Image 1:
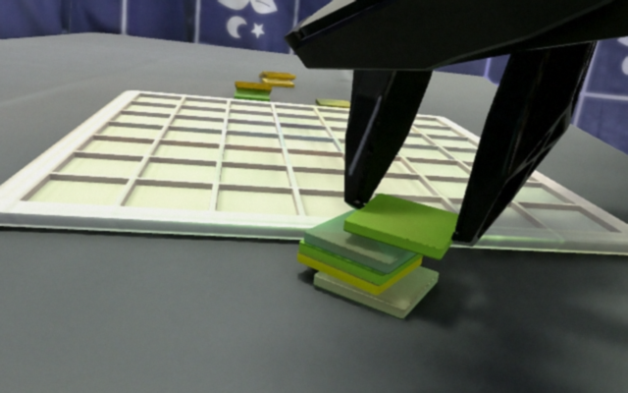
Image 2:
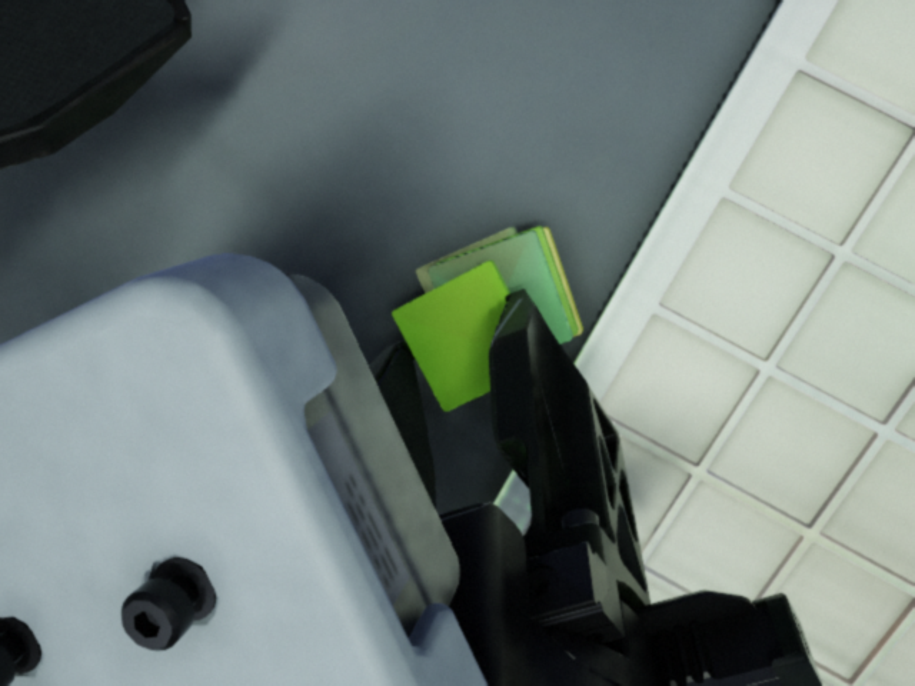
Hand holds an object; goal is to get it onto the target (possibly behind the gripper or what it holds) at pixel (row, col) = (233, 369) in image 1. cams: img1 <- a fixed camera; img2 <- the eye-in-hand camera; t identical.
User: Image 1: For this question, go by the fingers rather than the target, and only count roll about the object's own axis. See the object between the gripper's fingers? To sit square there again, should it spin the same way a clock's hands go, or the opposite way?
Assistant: It should spin the same way as a clock's hands, by 6°.

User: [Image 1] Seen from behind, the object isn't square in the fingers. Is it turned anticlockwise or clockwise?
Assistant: anticlockwise

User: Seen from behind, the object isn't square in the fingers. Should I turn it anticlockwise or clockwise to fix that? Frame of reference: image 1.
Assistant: clockwise

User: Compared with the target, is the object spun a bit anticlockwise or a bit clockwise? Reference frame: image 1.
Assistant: anticlockwise

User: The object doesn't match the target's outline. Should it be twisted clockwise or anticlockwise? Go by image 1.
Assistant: clockwise

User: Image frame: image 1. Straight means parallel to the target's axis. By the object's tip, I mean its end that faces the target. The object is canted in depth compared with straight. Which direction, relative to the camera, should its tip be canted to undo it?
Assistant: Toward the camera

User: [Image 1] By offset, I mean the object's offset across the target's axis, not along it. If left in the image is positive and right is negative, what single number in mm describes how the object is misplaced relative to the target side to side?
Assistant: -10 mm
